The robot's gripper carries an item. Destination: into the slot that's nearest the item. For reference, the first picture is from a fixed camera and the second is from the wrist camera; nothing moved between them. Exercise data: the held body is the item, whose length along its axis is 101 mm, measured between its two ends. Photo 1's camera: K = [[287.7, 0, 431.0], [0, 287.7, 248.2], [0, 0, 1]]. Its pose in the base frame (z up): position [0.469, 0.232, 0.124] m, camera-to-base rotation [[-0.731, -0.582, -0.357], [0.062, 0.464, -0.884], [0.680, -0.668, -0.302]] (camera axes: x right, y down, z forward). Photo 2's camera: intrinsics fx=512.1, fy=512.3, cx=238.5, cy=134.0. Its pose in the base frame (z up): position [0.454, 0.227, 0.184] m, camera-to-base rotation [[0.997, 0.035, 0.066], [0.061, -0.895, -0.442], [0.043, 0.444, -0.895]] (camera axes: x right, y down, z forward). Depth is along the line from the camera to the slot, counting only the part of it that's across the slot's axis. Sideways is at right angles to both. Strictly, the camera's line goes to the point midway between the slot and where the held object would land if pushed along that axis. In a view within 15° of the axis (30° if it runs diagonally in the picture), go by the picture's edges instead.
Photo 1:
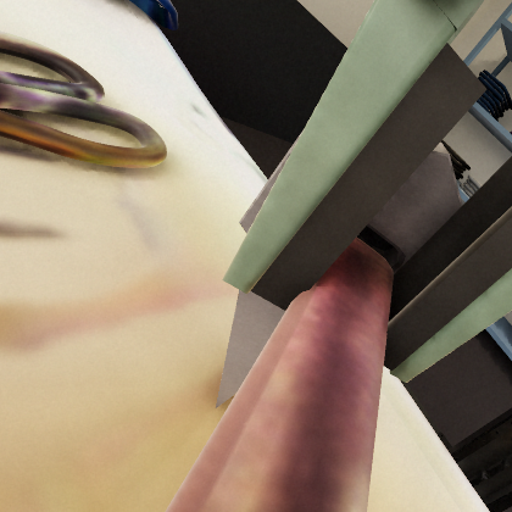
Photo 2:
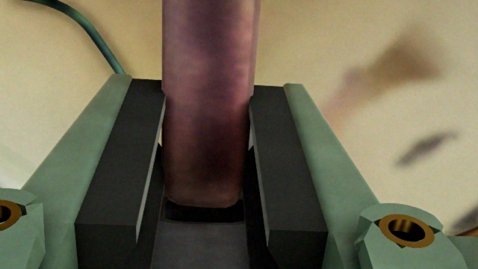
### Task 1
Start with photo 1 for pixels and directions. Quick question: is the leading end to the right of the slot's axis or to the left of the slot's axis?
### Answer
Left
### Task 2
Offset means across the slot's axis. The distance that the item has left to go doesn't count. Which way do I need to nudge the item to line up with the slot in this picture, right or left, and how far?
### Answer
Right, 0.7 mm
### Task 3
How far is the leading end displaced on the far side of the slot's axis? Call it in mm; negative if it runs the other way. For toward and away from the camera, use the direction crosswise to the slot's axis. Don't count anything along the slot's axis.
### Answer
2.5
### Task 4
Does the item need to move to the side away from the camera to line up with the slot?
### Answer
No
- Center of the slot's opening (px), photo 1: (366, 245)
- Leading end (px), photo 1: (361, 253)
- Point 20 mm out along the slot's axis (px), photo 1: (352, 289)
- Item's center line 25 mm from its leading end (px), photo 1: (341, 314)
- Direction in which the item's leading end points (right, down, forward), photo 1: [-0.06, -0.46, 0.88]
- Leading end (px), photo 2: (205, 201)
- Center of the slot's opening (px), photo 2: (206, 209)
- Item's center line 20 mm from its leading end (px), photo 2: (208, 121)
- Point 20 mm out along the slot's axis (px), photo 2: (209, 128)
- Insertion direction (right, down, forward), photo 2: [-0.06, 0.90, 0.44]
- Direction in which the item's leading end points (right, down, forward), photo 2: [-0.06, 0.90, 0.44]
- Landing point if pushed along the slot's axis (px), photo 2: (205, 202)
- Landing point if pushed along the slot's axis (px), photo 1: (361, 252)
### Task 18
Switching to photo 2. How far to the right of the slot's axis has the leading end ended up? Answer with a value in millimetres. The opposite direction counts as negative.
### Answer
-0.3
